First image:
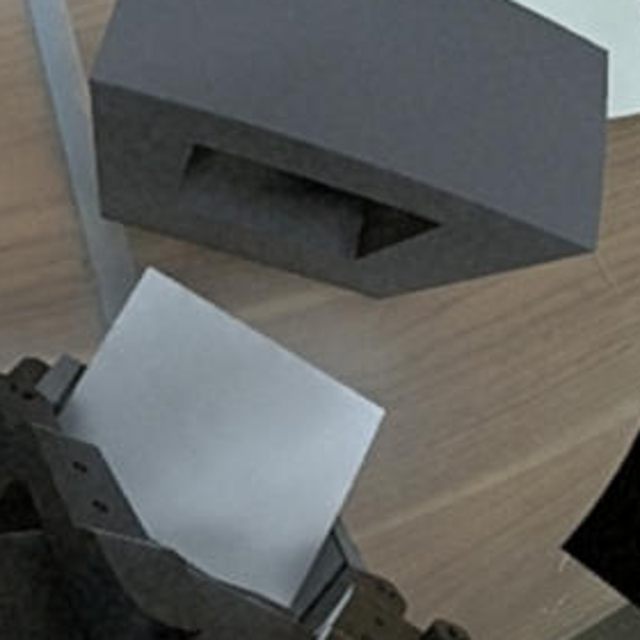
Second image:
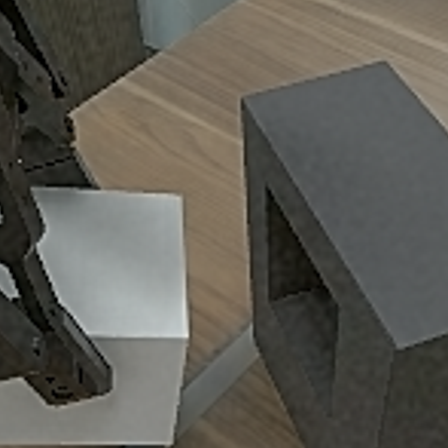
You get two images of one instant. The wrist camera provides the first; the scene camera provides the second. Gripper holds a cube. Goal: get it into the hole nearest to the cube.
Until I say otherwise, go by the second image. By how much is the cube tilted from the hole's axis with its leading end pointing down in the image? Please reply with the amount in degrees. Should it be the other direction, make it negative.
18.8
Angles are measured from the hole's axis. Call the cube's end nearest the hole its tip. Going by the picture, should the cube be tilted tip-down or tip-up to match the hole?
tip-up
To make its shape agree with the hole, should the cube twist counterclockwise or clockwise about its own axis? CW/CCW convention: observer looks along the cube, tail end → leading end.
counterclockwise
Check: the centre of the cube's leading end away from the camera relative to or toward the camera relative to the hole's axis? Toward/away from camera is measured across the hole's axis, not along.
away
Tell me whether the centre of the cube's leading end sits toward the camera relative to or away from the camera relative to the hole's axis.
away
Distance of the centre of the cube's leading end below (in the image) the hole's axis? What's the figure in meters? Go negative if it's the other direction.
-0.007
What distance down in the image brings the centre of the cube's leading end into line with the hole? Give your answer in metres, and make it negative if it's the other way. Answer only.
0.007
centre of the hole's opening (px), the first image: [290, 212]
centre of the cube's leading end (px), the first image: [231, 362]
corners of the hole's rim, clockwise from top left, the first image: [194, 142], [444, 224], [354, 260], [170, 204]
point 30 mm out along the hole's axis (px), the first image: [265, 312]
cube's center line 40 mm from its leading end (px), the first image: [160, 491]
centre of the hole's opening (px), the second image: [298, 304]
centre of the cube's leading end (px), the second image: [176, 323]
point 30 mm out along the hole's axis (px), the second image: [223, 327]
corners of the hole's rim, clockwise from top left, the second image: [265, 182], [339, 308], [330, 421], [268, 302]
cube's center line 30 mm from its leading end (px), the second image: [94, 320]
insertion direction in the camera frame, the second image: [0.94, -0.30, 0.17]
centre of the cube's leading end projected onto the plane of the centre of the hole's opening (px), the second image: [292, 287]
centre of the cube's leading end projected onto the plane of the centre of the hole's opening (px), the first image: [273, 203]
